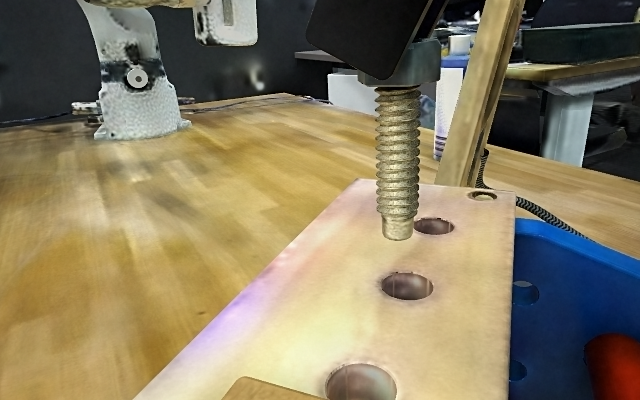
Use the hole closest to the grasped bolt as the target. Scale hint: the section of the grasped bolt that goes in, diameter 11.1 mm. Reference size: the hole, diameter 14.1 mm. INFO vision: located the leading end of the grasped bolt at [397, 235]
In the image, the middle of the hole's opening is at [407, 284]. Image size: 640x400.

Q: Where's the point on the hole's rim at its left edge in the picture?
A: [381, 283]
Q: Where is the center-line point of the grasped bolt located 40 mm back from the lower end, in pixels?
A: [397, 88]
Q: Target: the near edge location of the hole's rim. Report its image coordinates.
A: [407, 299]
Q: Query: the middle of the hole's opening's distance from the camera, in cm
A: 12.9 cm
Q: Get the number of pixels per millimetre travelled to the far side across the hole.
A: 2.0
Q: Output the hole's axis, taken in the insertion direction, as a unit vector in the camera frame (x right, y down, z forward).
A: [0.05, 0.93, 0.37]
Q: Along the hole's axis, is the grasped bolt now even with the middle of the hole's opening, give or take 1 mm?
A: no
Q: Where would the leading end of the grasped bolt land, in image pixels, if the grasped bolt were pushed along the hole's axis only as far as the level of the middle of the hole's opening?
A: [396, 275]
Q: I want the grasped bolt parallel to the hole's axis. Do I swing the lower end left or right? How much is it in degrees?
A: left, 1°
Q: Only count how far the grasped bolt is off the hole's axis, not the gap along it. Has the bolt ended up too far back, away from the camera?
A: Yes
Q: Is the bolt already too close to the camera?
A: No
